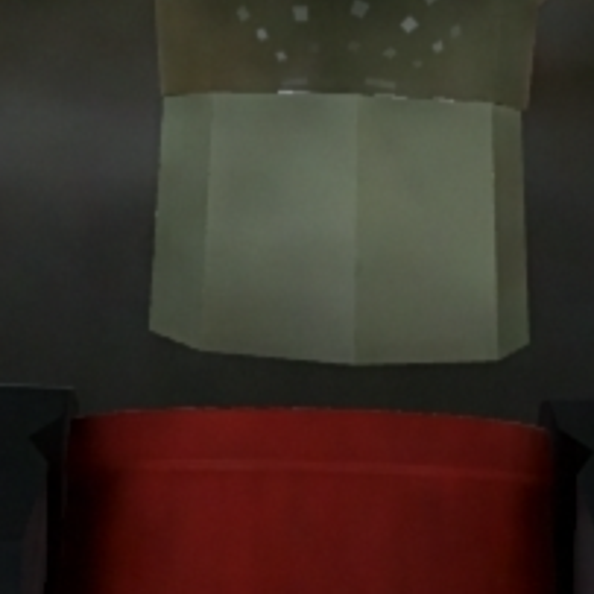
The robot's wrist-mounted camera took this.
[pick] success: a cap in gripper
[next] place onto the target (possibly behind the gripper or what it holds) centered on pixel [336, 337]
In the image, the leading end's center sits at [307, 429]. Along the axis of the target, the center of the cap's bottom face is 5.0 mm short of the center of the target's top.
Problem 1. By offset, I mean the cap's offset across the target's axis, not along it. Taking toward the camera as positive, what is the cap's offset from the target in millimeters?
2.5 mm
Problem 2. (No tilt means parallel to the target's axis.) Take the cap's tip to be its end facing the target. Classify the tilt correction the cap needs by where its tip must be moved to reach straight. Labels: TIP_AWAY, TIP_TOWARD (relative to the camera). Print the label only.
TIP_TOWARD
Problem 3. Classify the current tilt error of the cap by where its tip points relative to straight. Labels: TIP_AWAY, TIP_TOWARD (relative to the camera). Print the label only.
TIP_AWAY
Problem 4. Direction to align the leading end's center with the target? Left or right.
right
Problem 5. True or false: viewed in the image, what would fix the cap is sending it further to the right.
True
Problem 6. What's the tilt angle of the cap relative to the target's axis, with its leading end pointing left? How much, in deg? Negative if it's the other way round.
1.3
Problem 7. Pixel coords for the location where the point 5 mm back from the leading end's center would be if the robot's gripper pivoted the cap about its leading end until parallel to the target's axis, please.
[305, 521]
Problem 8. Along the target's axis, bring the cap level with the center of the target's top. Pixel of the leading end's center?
[309, 340]
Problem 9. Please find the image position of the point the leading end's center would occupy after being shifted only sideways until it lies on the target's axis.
[335, 423]
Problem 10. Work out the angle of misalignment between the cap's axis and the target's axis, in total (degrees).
13.2°
